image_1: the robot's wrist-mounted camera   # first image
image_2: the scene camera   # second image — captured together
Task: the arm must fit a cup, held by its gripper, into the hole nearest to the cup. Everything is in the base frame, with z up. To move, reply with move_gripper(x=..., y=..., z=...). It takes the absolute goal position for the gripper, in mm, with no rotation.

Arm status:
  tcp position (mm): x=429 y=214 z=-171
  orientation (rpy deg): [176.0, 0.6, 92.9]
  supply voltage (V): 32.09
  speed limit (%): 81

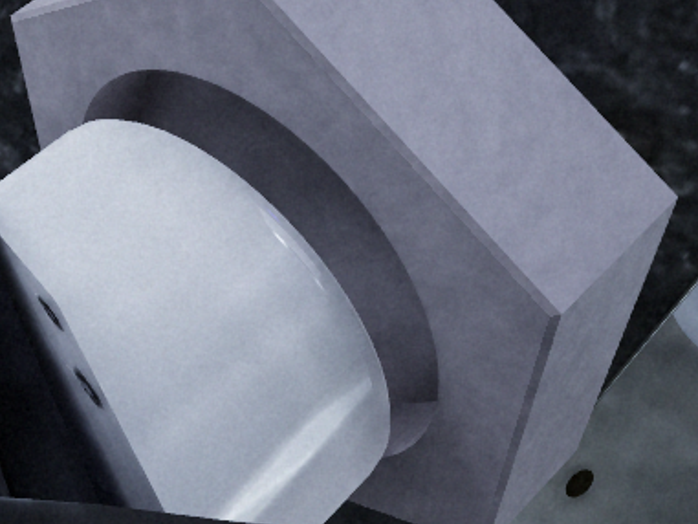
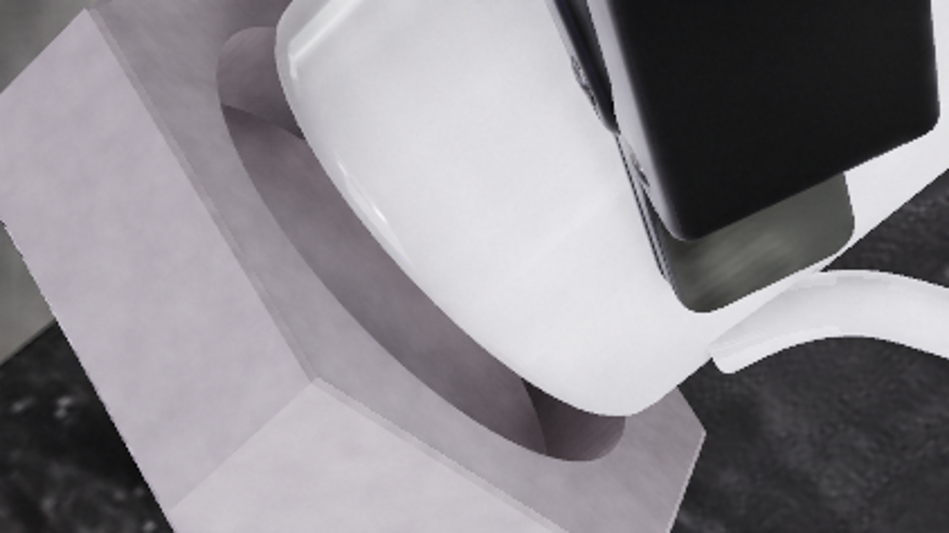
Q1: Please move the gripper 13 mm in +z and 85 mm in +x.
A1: move_gripper(x=514, y=214, z=-158)
